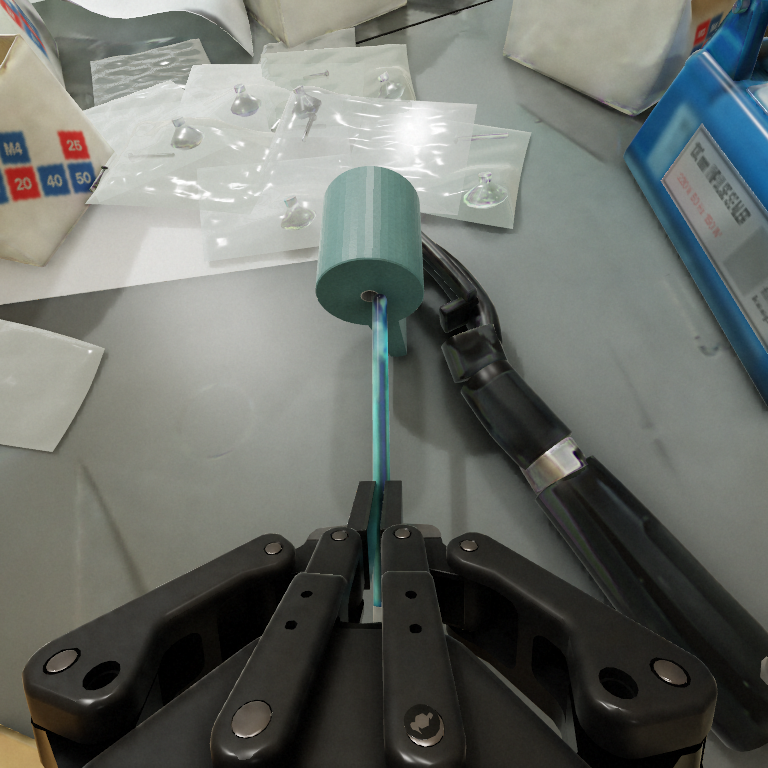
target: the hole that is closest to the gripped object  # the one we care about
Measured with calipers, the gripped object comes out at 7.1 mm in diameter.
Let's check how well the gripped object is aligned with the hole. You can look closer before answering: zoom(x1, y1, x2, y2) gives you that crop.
zoom(330, 260, 430, 360)
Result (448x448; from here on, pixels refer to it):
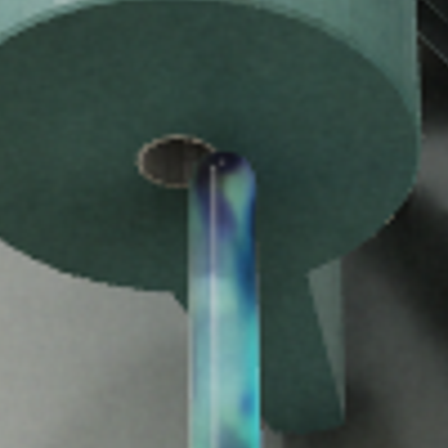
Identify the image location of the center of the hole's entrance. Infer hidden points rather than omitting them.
(179, 162)
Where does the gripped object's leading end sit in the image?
(222, 165)
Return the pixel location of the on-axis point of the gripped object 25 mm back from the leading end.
(224, 375)
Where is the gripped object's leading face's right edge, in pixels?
(254, 165)
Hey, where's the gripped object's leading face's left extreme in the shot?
(190, 165)
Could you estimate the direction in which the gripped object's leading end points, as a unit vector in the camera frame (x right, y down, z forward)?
[-0.01, -0.94, 0.34]
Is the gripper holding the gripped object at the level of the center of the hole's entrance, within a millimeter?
Yes
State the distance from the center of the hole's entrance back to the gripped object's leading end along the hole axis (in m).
0.000 m
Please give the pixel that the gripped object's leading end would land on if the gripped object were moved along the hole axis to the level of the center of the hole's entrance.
(222, 162)
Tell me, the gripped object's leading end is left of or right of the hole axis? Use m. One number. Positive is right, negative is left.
+0.005
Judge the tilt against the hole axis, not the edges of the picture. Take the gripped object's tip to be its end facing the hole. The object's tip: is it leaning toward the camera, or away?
toward
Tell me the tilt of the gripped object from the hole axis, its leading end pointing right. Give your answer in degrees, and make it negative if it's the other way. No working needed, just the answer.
-1
